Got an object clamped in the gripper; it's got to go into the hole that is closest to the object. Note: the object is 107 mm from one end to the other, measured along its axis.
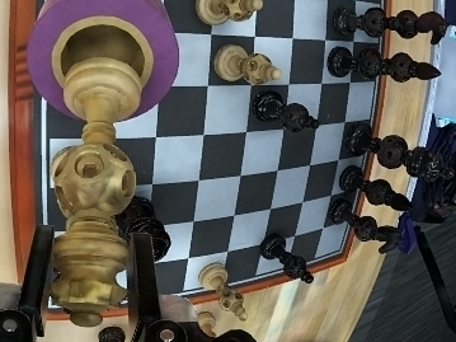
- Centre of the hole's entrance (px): (102, 63)
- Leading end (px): (103, 84)
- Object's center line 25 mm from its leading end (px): (100, 128)
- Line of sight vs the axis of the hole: 30.1°
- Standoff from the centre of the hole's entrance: 10.2 mm
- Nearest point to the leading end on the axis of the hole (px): (102, 74)
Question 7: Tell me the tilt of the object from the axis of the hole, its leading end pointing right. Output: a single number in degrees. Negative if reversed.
1.1
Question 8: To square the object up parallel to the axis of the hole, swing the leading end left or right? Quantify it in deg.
Left, 1.1°
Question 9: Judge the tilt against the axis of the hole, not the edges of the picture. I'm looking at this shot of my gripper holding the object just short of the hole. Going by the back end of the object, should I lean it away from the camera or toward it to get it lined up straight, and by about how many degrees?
Toward the camera, 14.9°
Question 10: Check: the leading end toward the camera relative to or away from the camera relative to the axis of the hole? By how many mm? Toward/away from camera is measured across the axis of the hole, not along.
Away, 5.5 mm
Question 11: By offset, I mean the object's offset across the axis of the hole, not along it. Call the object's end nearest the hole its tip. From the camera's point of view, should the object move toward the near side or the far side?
Toward the near side.
